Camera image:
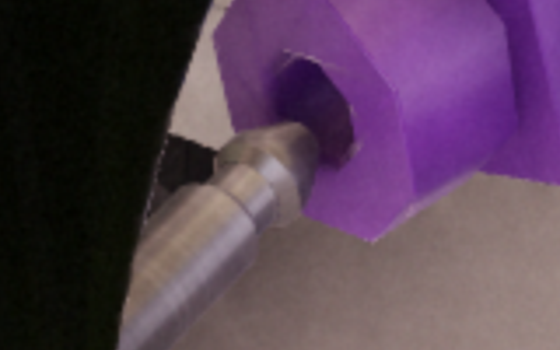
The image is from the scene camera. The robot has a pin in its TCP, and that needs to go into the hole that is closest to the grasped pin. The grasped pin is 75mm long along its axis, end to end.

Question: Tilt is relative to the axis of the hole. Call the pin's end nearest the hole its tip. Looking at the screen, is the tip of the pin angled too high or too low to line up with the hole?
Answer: Too high
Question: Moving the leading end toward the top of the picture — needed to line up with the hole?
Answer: yes
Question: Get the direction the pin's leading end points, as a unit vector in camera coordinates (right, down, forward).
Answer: [0.60, -0.60, 0.53]
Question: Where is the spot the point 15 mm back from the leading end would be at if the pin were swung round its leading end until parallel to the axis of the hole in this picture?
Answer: [157, 233]
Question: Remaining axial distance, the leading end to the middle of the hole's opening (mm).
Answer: 2.0 mm
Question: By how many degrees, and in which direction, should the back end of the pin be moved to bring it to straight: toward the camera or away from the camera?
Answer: 8.8°, away from the camera
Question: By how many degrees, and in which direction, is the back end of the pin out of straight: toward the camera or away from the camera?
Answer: 8.8°, toward the camera
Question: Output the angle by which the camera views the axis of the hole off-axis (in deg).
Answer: 57.4
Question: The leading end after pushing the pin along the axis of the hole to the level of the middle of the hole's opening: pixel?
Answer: [317, 129]
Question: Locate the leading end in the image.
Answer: [299, 141]
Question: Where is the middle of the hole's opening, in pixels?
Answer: [308, 110]
